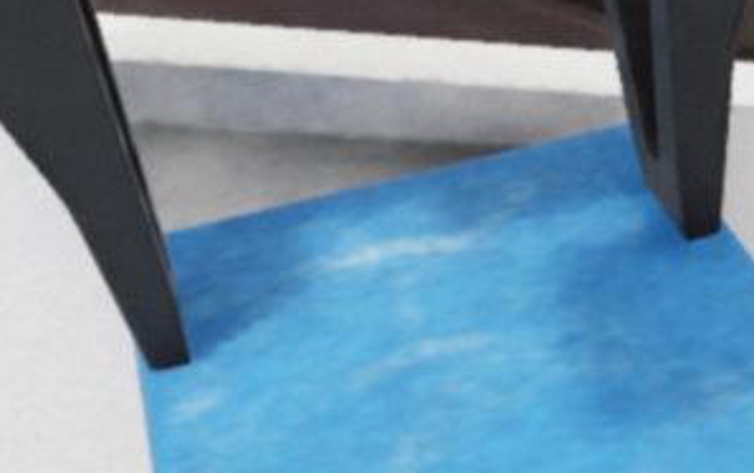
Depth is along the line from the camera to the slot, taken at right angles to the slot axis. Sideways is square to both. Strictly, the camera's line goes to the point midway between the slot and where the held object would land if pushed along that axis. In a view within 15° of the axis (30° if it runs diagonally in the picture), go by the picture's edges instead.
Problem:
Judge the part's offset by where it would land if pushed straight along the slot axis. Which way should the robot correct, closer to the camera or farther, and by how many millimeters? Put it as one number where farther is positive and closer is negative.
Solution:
+2.3 mm
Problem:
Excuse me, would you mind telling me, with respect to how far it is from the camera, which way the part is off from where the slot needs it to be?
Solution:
Too near the camera
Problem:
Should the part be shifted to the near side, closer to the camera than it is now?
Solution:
No
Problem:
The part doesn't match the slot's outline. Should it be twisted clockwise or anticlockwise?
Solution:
clockwise
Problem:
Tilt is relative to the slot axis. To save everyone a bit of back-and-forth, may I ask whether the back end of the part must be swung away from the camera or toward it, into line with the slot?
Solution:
Toward
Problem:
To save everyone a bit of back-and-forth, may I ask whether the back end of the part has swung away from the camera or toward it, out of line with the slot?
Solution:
Away
